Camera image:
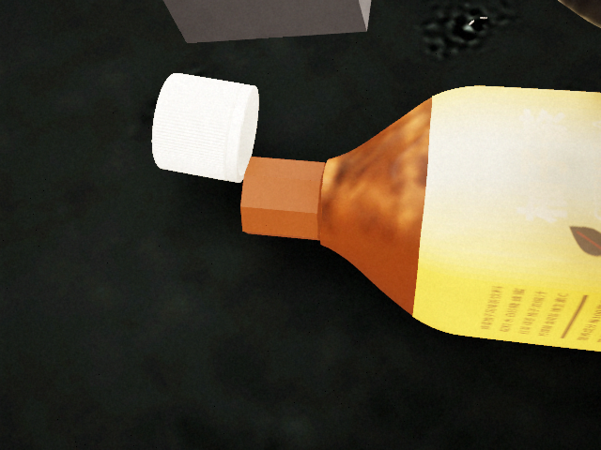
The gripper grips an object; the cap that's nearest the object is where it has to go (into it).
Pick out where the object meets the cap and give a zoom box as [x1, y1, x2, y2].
[140, 10, 510, 380]
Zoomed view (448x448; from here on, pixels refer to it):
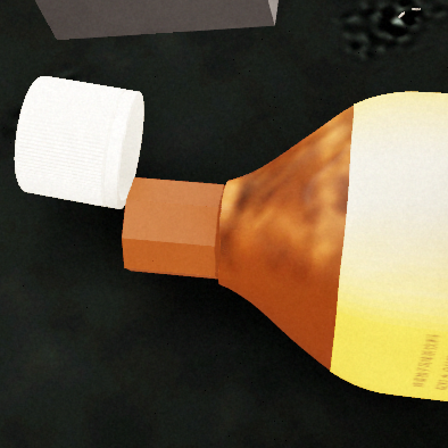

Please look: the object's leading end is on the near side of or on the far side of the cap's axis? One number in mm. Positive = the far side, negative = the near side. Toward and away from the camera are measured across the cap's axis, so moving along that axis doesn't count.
-4

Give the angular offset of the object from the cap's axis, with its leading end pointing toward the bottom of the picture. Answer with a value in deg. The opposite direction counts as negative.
5

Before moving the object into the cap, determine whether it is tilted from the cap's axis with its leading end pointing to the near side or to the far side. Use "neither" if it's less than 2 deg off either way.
Far side

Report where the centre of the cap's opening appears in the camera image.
(130, 151)

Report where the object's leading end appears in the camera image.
(132, 224)

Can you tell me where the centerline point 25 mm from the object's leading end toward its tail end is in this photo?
(235, 233)

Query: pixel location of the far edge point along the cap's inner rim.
(138, 154)

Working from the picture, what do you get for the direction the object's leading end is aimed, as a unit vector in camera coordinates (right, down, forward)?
[-0.99, -0.09, 0.14]

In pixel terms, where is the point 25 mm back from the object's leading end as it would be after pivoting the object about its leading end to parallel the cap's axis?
(234, 243)

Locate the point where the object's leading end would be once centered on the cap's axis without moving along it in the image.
(147, 154)

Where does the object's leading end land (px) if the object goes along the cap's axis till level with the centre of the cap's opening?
(115, 221)
